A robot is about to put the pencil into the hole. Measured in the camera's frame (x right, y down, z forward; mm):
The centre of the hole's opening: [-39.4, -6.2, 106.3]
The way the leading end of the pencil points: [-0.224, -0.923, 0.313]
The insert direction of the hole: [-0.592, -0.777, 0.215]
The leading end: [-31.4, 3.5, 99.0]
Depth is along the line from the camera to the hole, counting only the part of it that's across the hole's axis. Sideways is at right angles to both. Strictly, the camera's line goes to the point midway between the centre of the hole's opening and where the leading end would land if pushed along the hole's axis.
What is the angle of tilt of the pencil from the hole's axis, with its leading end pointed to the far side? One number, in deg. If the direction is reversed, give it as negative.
0.5
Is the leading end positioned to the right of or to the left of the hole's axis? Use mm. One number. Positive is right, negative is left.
-1
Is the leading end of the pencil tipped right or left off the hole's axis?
right
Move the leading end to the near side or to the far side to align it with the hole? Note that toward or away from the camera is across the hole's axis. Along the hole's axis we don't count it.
far side
